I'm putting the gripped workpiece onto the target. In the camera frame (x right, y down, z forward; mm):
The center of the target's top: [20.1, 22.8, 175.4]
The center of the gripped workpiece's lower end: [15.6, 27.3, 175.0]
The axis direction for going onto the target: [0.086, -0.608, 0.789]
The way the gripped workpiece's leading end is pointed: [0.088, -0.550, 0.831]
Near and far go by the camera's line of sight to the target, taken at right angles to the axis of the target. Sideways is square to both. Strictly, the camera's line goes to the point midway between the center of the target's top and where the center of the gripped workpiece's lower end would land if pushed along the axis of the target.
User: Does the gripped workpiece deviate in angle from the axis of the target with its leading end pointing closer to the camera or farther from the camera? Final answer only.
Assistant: farther
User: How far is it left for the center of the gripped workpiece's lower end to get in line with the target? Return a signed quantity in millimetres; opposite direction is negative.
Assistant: -4.4
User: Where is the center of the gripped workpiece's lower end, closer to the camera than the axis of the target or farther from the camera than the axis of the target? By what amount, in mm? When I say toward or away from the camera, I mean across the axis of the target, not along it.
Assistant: 3.1 mm farther
